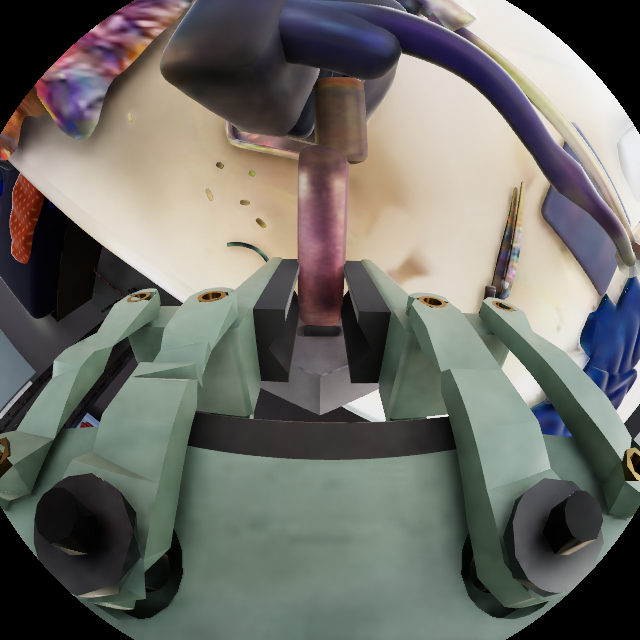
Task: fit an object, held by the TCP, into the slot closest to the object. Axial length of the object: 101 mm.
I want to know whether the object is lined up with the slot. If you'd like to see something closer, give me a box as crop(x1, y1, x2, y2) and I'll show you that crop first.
crop(210, 150, 480, 420)
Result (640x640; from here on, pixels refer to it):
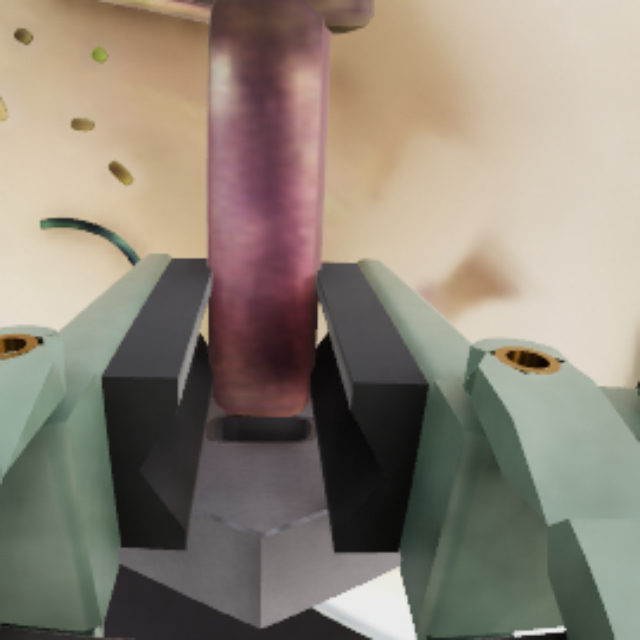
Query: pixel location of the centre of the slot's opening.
(262, 428)
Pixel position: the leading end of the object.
(264, 411)
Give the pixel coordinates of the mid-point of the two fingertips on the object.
(262, 321)
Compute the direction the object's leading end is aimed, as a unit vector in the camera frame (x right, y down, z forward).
[-0.01, 0.89, 0.46]
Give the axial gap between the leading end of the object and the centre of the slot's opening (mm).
6.3 mm
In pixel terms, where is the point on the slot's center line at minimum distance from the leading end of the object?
(262, 399)
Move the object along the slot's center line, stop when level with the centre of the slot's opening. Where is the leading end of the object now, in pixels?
(263, 441)
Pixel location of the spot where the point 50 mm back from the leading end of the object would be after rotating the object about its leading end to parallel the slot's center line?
(266, 125)
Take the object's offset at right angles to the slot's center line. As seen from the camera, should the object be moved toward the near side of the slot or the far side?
far
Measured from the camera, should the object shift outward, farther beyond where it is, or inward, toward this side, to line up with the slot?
Outward
